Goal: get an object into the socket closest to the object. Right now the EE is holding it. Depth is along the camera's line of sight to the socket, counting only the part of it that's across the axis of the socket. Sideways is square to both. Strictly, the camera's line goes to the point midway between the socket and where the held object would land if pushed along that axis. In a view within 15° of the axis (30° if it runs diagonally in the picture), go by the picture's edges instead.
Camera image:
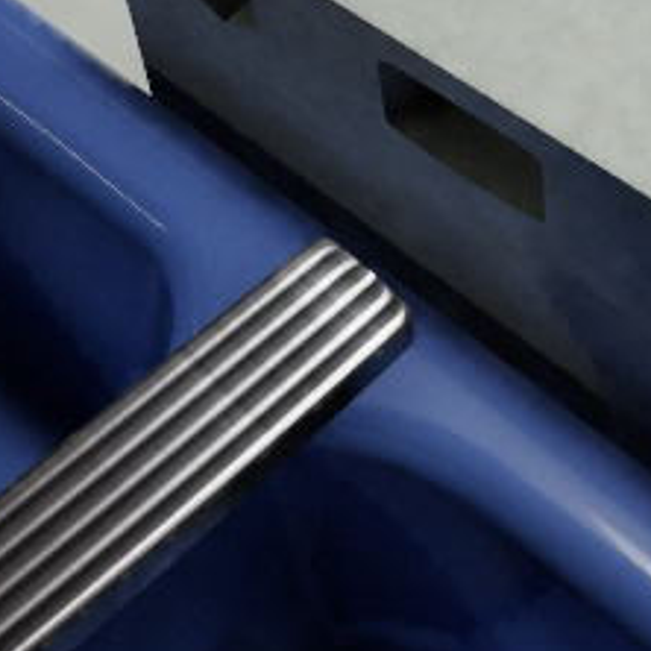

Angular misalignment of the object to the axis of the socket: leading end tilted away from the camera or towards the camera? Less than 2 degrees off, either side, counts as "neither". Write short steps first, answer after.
If it were straight, the object would be seen about 69° from end-on
It's seen about 74° from end-on
Its back end leans 74 - 69 = 5° away from the camera, so its leading end points towards the camera
So: Towards
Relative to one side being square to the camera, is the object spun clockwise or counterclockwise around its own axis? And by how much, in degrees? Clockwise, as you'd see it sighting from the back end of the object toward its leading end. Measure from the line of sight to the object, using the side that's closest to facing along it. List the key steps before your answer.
Across its leading end, its midline runs from (326, 242) to (420, 327)
Square to the camera, that would run from (327, 229) to (418, 338)
So it's rolled about 27° counterclockwise
So: Counterclockwise, 27 degrees
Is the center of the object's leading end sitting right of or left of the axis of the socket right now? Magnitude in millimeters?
Right, 3.2 mm
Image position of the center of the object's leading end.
(373, 284)
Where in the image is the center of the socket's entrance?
(461, 142)
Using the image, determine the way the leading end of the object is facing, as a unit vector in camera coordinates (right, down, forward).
[0.72, -0.60, 0.34]
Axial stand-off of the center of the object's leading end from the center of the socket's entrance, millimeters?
15.0 mm
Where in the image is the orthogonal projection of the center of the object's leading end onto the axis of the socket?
(345, 258)
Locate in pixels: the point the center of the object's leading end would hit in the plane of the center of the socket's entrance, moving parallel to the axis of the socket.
(488, 167)
